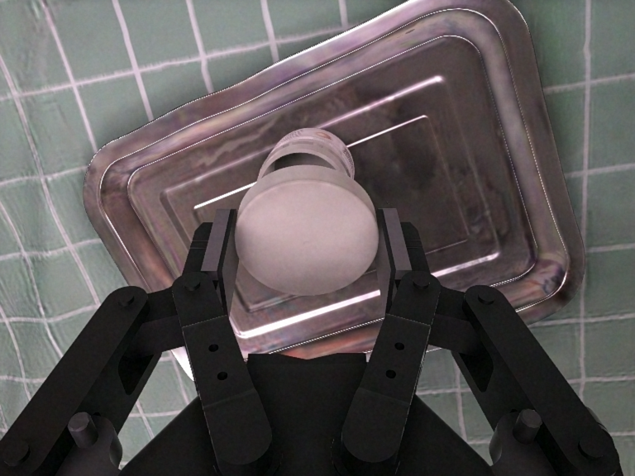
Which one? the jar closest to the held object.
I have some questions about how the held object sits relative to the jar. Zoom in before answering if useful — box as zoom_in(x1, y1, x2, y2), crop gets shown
zoom_in(240, 20, 530, 310)
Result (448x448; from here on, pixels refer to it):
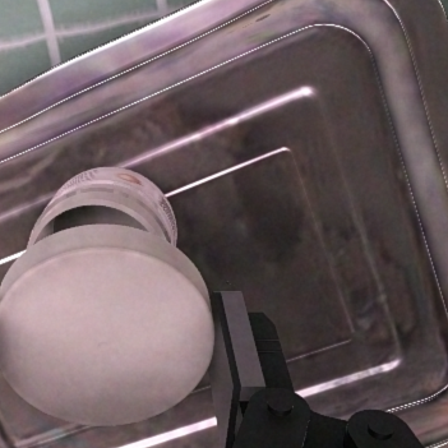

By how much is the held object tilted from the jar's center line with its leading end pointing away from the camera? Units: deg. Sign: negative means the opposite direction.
-11

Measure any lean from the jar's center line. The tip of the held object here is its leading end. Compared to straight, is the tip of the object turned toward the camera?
Yes

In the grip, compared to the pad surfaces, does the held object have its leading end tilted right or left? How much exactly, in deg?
0 deg

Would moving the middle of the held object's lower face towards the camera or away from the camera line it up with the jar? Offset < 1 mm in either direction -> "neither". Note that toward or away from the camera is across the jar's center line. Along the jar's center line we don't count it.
Away

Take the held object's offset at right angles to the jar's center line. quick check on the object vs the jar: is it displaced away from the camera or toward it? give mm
toward the camera, 8 mm

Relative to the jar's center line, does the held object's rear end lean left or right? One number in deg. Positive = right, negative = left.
10
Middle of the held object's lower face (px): [103, 317]
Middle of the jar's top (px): [95, 270]
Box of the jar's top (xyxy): [24, 199, 168, 337]
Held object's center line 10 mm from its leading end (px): [103, 342]
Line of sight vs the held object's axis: 36 deg
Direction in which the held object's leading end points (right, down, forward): [-0.01, -0.60, 0.80]
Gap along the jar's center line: 53 mm
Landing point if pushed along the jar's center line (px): [123, 253]
